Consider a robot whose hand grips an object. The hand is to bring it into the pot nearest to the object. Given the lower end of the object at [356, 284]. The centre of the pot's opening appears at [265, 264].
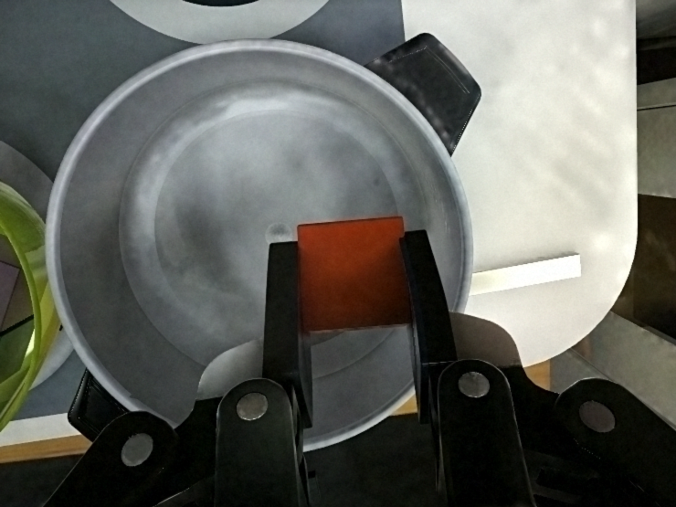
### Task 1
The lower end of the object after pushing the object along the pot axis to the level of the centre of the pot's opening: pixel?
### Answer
[353, 274]
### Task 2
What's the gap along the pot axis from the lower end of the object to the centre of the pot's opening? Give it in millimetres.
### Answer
Hard to tell when looking along the axis: roughly 9 to 26 mm. A side view would help.
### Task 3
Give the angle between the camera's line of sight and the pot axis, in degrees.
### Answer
13°
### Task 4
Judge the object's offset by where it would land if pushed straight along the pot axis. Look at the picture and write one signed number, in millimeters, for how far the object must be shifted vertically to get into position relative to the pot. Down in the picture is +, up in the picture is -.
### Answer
-3.3 mm
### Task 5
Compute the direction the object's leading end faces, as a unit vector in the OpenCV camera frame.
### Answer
[0.04, 0.15, 0.99]
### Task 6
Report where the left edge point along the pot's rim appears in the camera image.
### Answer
[54, 267]
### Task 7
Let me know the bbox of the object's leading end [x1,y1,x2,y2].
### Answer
[309, 237, 405, 333]
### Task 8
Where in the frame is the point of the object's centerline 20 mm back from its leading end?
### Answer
[354, 275]
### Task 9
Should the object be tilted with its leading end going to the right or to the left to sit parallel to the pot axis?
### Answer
left
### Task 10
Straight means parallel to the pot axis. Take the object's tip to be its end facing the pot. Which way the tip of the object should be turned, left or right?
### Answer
It should be turned to the left.
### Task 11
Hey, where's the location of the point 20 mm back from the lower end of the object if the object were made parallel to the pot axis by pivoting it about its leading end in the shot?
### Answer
[363, 305]
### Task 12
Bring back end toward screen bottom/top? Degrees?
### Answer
Toward screen bottom, 20°
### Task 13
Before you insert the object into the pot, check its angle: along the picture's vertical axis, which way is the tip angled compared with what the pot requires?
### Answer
Down
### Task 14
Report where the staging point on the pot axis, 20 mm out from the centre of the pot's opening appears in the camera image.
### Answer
[258, 280]
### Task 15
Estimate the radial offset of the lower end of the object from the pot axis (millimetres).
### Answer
25.9 mm
